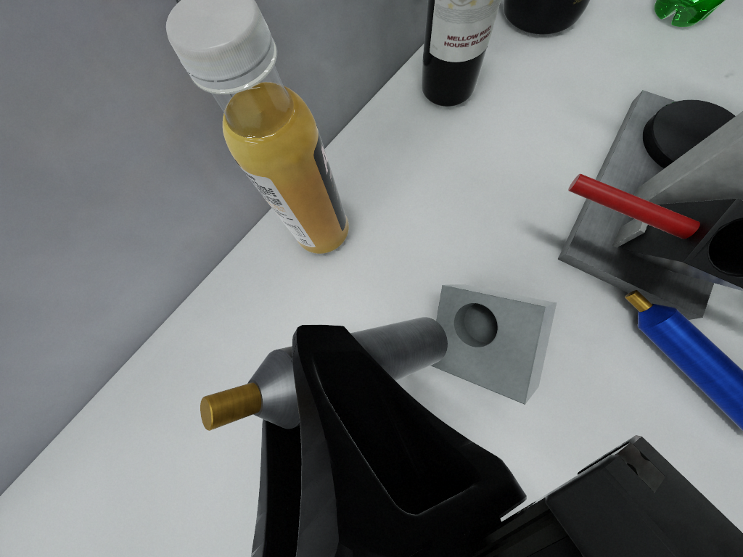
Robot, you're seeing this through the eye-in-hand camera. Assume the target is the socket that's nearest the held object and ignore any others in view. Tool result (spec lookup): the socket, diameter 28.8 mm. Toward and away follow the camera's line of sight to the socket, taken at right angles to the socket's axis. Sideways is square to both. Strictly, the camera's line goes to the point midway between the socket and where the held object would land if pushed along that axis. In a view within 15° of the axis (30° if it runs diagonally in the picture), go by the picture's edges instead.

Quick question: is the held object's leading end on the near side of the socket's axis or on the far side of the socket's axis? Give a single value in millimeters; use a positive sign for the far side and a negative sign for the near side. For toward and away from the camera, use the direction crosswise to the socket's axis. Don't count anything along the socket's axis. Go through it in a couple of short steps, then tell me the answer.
Leading end at (427, 339), socket at (474, 325)
Gap along the axis ≈ 33.1 mm
Pushed straight in, it lands at (451, 332)
Its miss has a component of 24.4 px to the far side
Scale that way ≈ 1.39 px/mm
Offset = 24.4 / 1.39 = 17.6 mm
Answer: 17.6

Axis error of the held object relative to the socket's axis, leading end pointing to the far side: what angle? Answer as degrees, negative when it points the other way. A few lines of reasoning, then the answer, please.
If it were straight, the held object would be seen about 31° from end-on
It's seen about 34° from end-on
Its rear end leans 34 - 31 = 3° to the far side, so its leading end points to the near side
Answer: -3

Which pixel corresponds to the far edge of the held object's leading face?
(410, 345)

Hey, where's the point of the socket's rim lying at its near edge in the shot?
(495, 318)

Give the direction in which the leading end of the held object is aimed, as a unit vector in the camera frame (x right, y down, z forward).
[0.68, -0.03, 0.74]

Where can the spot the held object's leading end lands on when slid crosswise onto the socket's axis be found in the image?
(453, 331)

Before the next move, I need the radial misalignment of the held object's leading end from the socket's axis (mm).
17.6 mm
